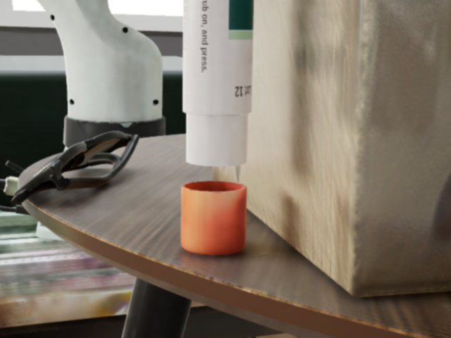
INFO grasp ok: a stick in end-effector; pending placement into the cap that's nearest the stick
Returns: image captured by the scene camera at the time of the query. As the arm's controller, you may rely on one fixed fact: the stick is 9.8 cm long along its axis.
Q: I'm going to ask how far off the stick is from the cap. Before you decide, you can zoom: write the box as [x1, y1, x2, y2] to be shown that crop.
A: [70, 0, 350, 280]
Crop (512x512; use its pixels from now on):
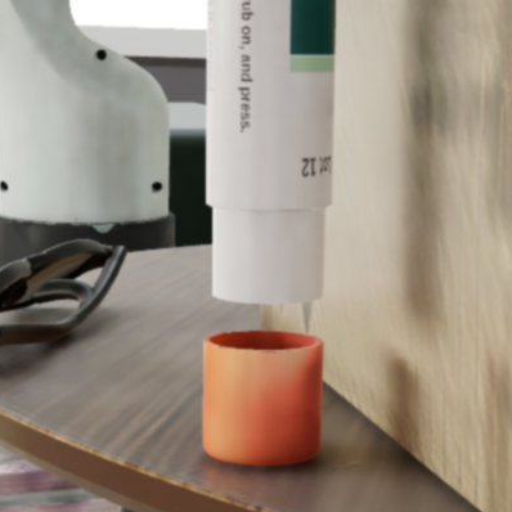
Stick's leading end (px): (268, 294)
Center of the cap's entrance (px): (263, 340)
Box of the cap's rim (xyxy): [208, 331, 318, 350]
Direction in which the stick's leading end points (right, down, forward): [-0.01, 0.98, 0.17]
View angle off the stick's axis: 81°
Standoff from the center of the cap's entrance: 12 mm
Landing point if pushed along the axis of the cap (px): (267, 348)
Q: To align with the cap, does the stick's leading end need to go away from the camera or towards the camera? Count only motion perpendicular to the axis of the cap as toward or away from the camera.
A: Away
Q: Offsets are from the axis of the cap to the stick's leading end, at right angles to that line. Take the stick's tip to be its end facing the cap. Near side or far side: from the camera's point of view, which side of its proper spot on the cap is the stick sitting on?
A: Near side
